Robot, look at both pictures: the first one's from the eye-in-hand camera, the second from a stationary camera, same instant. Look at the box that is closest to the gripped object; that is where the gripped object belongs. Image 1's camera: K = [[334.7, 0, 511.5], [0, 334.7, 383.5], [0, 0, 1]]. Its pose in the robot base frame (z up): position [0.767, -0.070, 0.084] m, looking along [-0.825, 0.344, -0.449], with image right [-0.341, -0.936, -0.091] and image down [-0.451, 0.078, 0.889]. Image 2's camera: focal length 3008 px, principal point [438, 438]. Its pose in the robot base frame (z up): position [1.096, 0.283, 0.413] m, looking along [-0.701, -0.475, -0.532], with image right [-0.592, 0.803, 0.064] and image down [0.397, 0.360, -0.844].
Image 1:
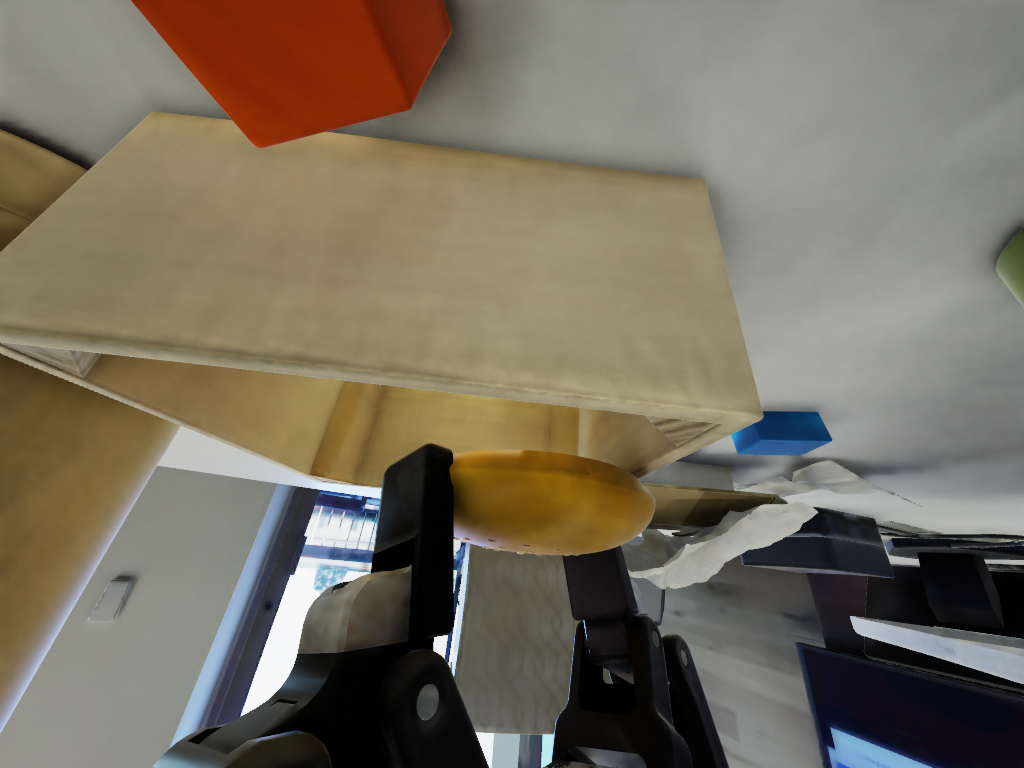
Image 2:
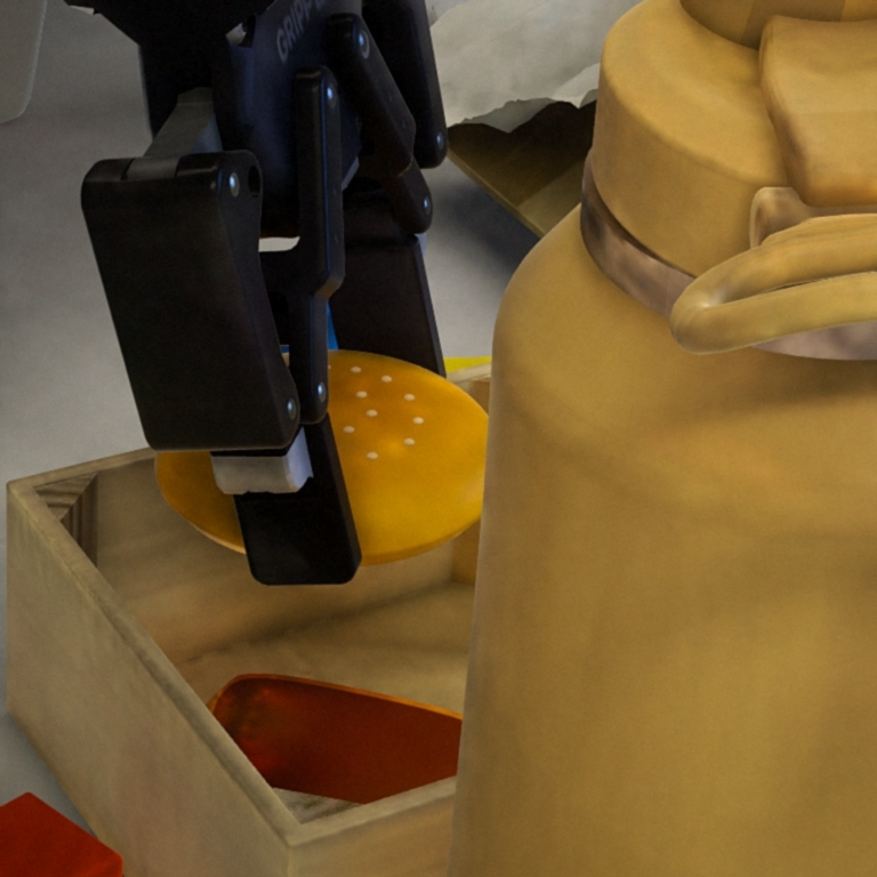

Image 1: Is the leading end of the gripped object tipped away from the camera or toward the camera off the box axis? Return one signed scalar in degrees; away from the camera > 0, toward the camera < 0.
0
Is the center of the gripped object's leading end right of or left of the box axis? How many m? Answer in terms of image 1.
Right, 0.0336 m
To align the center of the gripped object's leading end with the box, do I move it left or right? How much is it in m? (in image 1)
Left, 0.0336 m
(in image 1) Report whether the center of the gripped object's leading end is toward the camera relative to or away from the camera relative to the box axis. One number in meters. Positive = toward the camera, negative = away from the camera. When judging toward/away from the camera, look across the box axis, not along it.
0.0064
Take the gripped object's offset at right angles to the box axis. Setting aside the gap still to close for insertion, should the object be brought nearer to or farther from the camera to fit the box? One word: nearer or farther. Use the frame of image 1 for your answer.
farther
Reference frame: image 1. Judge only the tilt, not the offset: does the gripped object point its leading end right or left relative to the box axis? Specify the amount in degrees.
Left, 1°
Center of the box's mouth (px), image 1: [426, 466]
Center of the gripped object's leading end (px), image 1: [529, 480]
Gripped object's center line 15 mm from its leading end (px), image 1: [526, 531]
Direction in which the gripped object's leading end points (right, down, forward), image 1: [0.08, -0.89, 0.46]
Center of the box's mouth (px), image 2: [425, 567]
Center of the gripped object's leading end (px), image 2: [329, 482]
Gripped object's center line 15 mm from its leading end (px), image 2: [331, 422]
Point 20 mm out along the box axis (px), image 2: [432, 486]
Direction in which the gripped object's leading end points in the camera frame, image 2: [-0.05, 0.85, 0.53]
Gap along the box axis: 0.0019 m
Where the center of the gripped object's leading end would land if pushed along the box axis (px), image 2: [329, 490]
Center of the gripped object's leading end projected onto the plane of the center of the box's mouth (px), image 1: [529, 474]
